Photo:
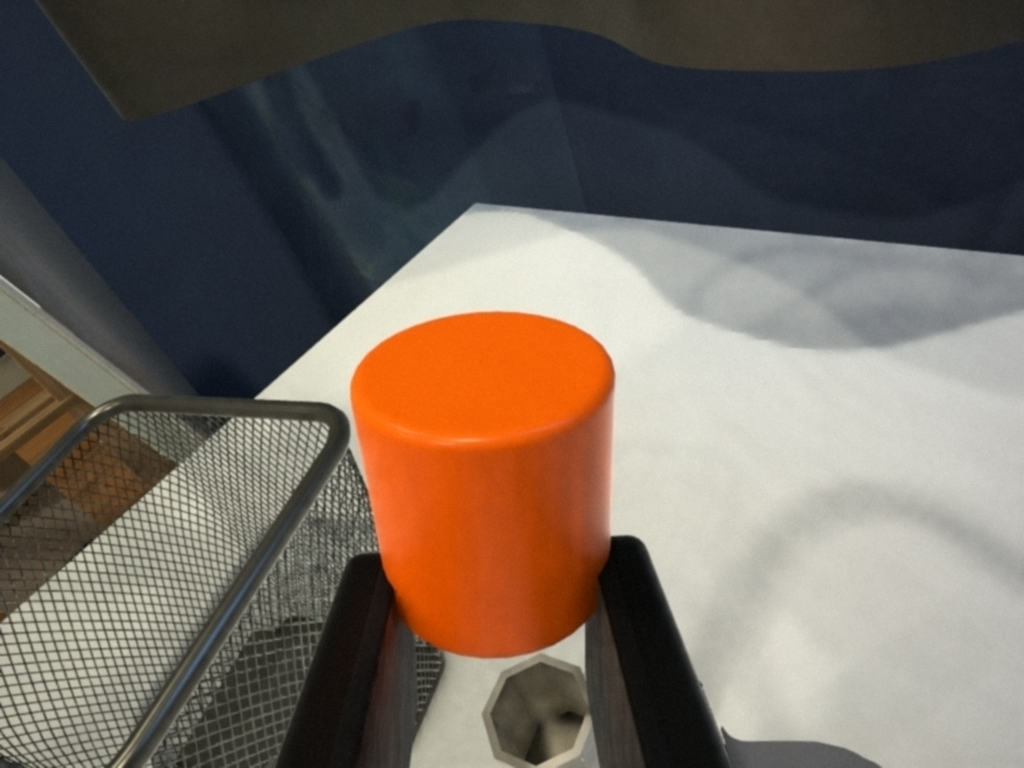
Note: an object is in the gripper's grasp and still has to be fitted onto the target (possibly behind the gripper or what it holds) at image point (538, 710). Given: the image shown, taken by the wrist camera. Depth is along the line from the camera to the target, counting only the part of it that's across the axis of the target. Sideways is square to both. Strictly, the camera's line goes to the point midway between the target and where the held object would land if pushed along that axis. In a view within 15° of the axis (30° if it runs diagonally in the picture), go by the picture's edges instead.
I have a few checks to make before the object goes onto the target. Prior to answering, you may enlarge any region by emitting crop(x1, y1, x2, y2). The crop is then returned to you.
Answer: crop(370, 228, 910, 768)
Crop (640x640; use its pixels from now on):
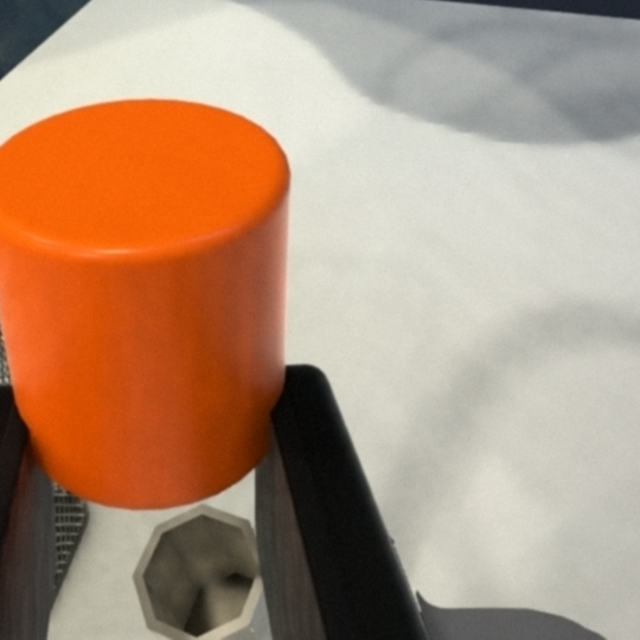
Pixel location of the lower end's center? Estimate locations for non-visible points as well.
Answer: [152, 406]
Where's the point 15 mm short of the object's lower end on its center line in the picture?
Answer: [142, 278]
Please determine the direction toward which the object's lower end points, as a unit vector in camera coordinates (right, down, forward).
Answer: [0.05, 0.86, 0.51]
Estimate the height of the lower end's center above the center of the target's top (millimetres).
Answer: 47
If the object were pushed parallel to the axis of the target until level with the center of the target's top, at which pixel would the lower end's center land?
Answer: [262, 599]
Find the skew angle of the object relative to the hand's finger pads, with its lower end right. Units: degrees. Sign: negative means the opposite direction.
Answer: 1.5
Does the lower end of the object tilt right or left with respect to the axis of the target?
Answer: left
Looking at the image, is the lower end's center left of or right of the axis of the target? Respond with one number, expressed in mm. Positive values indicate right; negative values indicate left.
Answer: 5
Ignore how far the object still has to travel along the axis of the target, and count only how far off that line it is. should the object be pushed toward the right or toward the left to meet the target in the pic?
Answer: toward the left
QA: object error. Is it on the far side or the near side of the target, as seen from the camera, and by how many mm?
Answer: Near side, 8 mm
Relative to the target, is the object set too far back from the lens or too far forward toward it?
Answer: Too far forward toward the lens, 8 mm.
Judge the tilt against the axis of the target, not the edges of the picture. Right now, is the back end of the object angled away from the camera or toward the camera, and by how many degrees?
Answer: Away from the camera, 3.4 degrees
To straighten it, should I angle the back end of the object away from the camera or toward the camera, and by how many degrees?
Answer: Toward the camera, 3.4 degrees
